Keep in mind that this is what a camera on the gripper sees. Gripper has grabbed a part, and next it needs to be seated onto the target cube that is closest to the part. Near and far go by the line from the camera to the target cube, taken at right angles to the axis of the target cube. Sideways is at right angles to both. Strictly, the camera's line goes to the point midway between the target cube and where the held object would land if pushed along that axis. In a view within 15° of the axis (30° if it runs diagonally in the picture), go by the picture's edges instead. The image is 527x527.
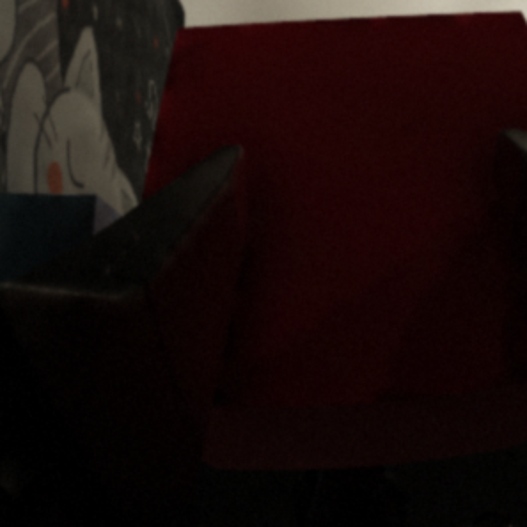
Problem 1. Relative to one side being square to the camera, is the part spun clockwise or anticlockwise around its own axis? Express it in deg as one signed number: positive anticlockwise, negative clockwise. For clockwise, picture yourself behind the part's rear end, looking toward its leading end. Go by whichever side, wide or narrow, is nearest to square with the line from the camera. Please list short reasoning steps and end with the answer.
Across its leading end, its midline runs from (177, 446) to (205, 142)
Square to the camera, that would run from (197, 441) to (192, 108)
So it's rolled about 27° clockwise
Answer: -27
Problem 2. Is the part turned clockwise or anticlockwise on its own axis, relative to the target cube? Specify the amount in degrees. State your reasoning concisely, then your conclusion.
Across its leading end, its midline runs from (177, 446) to (205, 142)
Matched to the target cube, that would run from (191, 447) to (197, 117)
So it's rolled about 18° clockwise
Answer: clockwise, 18°
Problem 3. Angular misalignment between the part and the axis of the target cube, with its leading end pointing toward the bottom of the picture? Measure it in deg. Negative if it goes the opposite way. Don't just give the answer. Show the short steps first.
Leading end at (191, 274)
50 mm back along its center line: (367, 269)
If it were straight, that would be at (366, 268)
The difference has a component of 1.4 px toward the bottom of the picture
At about 3.45 px/mm, that's 1.4 / 3.45 = 0.4 mm
Its rear end leans asin(0.4 / 50) = 0° that way
Answer: 0
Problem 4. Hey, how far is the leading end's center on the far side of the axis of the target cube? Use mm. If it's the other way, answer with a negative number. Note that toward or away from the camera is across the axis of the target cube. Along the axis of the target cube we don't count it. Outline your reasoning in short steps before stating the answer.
Leading end at (191, 274), target cube at (124, 309)
Gap along the axis ≈ 24.8 mm
Pushed straight on, it lands at (110, 272)
Its miss has a component of 14.6 px nearer to the camera
Scale that way ≈ 1.09 px/mm
Offset = 14.6 / 1.09 = 13.4 mm
Answer: -13.4
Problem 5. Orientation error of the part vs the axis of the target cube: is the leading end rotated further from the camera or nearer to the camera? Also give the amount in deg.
further, 1°
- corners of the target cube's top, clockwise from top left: (97, 192), (153, 239), (150, 396), (86, 406)
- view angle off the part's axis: 77°
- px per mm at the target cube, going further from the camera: 1.0
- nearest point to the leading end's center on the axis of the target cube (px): (201, 311)
